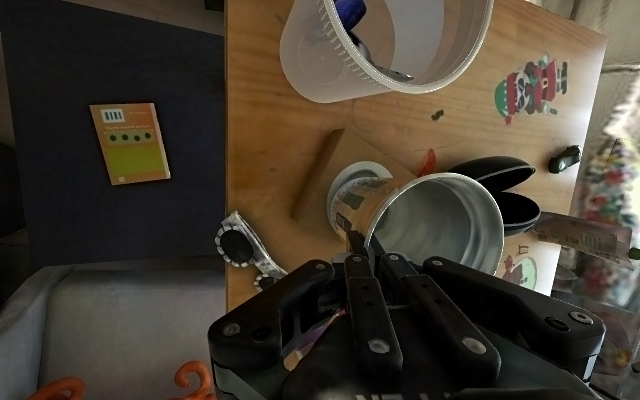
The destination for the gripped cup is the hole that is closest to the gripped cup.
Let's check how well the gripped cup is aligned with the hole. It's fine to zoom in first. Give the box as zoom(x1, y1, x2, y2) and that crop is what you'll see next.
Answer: zoom(260, 60, 560, 360)
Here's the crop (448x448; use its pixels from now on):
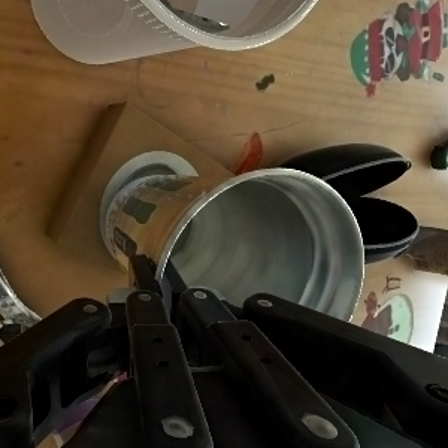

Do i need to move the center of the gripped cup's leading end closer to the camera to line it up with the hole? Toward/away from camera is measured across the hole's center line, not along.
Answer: No

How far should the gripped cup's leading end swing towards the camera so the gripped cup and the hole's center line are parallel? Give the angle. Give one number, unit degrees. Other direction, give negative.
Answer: 8

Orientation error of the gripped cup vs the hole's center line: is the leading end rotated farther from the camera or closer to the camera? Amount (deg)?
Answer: Farther, 8°
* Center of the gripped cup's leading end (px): (149, 222)
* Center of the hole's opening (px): (155, 212)
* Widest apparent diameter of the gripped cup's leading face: 93 px
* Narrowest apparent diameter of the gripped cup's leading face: 85 px
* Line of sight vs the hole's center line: 34°
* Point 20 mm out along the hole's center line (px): (171, 218)
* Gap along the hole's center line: 6.6 mm
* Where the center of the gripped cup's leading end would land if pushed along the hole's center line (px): (145, 220)
